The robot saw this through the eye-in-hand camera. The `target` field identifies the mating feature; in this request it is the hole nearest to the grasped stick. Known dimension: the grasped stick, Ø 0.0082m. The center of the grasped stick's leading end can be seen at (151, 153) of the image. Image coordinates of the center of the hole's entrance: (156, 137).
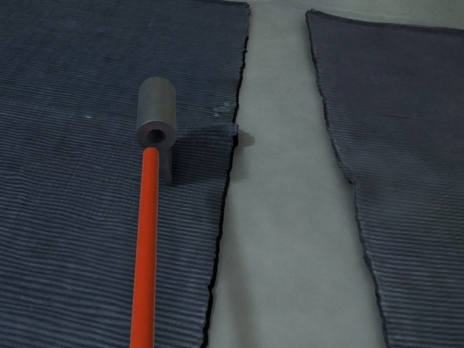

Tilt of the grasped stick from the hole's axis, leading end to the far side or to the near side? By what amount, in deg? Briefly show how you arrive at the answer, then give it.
Leading end at (151, 153)
50 mm back along its center line: (147, 228)
If it were straight, that would be at (148, 232)
The difference has a component of 3.8 px to the near side
At about 1.37 px/mm, that's 3.8 / 1.37 = 2.8 mm
Its back end leans asin(2.8 / 50) = 3° that way, so its leading end points to the far side
Answer: 3° to the far side
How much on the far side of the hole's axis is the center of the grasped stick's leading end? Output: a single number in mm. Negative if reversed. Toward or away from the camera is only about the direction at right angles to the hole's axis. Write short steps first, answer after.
Leading end at (151, 153), hole at (156, 137)
Gap along the axis ≈ 11.6 mm
Pushed straight in, it lands at (151, 138)
Its miss has a component of 1.5 px to the far side
Scale that way ≈ 1.47 px/mm
Offset = 1.5 / 1.47 = 1.0 mm
Answer: 1.0
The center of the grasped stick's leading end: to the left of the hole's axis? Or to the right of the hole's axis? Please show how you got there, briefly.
Leading end at (151, 153), hole at (156, 137)
Gap along the axis ≈ 11.6 mm
Pushed straight in, it lands at (151, 138)
Its miss has a component of 4.6 px left
Scale that way ≈ 1.89 px/mm
Offset = 4.6 / 1.89 = 2.4 mm
Answer: Left
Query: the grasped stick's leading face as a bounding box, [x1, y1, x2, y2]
[143, 147, 159, 159]
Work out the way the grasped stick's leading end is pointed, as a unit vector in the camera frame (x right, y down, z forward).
[-0.01, -0.75, 0.66]
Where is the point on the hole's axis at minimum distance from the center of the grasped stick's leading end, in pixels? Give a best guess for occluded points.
(155, 152)
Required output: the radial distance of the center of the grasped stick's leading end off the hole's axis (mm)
2.6
